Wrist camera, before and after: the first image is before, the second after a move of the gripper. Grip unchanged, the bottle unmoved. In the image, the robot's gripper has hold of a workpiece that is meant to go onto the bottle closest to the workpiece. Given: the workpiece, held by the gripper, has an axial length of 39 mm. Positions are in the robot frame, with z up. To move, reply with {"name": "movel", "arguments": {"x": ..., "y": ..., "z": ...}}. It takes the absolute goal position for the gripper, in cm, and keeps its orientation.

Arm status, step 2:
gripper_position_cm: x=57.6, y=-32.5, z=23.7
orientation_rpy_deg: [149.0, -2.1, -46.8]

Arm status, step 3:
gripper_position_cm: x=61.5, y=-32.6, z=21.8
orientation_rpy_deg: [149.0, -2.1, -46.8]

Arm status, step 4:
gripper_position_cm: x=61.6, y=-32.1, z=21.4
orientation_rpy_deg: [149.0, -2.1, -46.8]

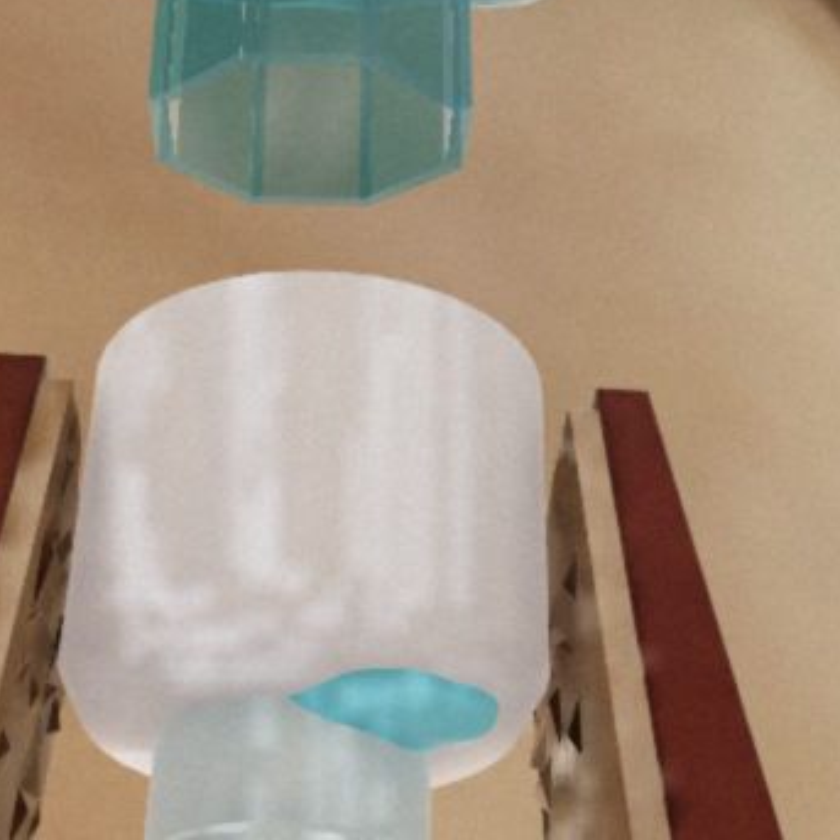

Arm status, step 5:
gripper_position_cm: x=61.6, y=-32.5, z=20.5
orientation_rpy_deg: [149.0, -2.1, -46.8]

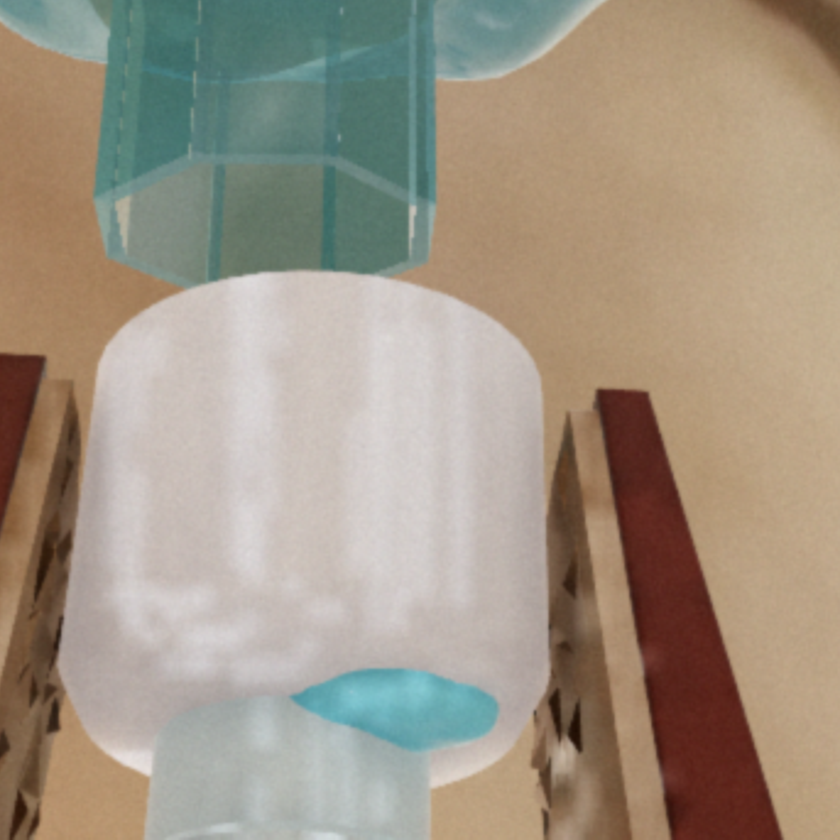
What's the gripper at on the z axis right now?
20.5

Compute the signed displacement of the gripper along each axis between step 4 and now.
x=0.0, y=-0.4, z=-0.9

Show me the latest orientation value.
[149.0, -2.1, -46.8]

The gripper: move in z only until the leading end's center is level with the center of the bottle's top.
{"name": "movel", "arguments": {"x": 61.6, "y": -32.5, "z": 19.3}}
